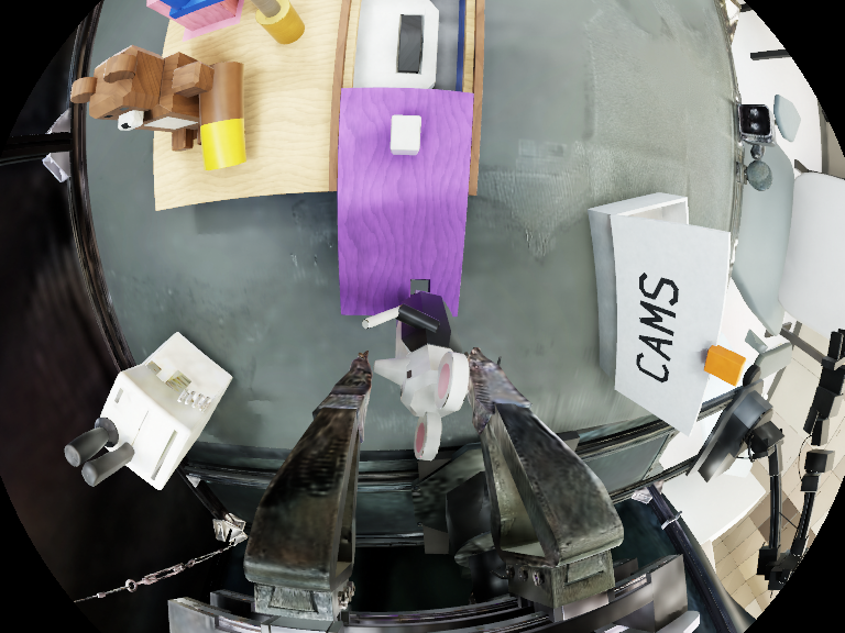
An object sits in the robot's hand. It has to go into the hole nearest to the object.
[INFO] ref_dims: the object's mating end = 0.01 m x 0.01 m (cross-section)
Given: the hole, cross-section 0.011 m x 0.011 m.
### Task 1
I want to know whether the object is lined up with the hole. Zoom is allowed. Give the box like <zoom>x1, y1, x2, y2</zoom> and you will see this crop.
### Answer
<zoom>380, 250, 500, 370</zoom>
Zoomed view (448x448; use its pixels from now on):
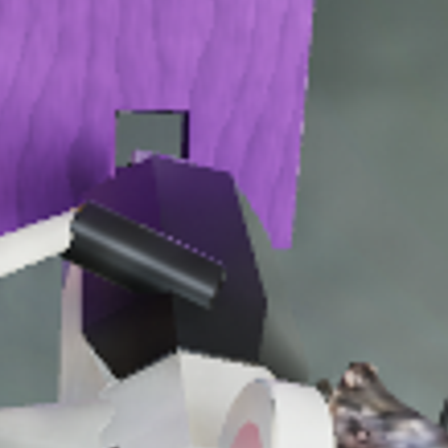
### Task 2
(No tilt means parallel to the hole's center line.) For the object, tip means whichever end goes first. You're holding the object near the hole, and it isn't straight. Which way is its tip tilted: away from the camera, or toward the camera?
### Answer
toward
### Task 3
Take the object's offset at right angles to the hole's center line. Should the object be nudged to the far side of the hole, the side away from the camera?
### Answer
No
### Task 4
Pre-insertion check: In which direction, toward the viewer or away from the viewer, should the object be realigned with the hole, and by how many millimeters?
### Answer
Toward the viewer, 2 mm
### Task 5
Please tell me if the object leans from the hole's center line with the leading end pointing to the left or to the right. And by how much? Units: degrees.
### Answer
1° right
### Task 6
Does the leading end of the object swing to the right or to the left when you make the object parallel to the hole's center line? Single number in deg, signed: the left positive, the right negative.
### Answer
+1
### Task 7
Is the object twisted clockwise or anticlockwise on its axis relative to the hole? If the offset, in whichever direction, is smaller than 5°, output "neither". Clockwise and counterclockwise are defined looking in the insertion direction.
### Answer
Clockwise
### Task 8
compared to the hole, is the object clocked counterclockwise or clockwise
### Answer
clockwise
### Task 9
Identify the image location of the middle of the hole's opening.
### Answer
[150, 146]
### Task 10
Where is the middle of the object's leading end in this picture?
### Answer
[155, 174]
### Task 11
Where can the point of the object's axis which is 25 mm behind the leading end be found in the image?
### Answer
[165, 251]
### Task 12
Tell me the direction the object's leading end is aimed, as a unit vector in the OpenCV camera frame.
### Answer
[-0.06, -0.47, 0.88]
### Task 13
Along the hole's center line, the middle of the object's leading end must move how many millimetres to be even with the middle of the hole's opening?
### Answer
9 mm
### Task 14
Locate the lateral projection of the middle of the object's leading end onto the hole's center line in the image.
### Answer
[154, 165]
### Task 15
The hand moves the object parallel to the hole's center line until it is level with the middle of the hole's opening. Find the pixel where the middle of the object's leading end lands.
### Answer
[151, 155]
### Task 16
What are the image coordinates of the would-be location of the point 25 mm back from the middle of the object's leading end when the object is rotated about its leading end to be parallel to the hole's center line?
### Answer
[167, 240]
